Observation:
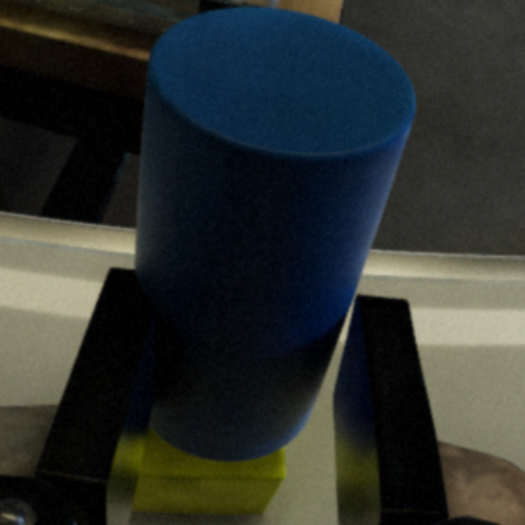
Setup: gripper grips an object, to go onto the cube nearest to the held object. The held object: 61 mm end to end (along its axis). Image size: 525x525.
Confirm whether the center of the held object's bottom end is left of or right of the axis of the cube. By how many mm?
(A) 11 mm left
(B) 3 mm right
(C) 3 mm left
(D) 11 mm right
B
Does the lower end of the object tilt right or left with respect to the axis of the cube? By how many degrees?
0 degrees
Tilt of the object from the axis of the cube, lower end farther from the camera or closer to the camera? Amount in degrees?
closer, 10 degrees
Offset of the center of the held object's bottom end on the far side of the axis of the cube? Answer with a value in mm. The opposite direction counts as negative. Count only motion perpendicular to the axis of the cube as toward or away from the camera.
1
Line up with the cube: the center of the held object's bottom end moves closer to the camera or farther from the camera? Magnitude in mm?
closer, 1 mm
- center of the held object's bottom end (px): [223, 383]
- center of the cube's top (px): [200, 400]
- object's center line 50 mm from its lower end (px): [274, 147]
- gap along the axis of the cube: 6 mm
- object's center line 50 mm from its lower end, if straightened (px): [263, 202]
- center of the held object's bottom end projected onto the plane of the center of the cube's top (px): [220, 396]
